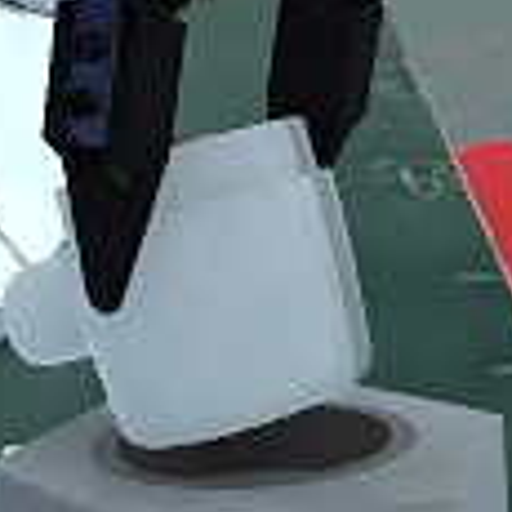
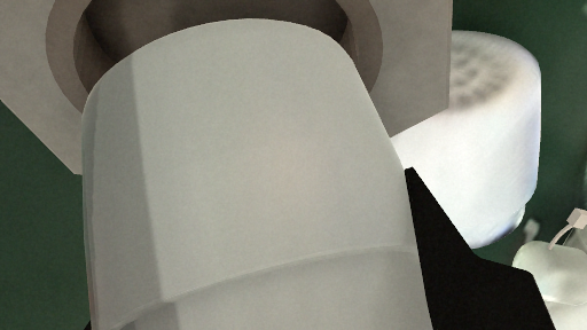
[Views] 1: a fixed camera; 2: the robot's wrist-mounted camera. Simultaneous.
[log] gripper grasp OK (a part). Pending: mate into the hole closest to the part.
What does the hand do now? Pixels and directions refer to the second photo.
Tilt the part's tail end 12° left and 9° to the near side, pivoting on its leading end. Then guide it straight in.
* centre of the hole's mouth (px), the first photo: (254, 437)
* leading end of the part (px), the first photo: (253, 407)
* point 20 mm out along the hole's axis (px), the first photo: (251, 342)
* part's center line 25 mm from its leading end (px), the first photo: (219, 292)
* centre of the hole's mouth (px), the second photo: (220, 71)
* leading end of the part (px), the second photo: (220, 94)
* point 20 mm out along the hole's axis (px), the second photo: (220, 150)
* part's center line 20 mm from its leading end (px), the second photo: (242, 184)
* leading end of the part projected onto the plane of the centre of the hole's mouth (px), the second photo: (220, 71)
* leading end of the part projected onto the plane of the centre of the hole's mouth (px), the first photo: (254, 437)
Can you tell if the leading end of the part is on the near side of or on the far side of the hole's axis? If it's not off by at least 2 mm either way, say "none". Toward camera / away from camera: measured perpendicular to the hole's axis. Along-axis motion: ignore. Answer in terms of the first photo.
none
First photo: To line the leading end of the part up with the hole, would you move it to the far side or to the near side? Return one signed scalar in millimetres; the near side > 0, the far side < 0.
0.0
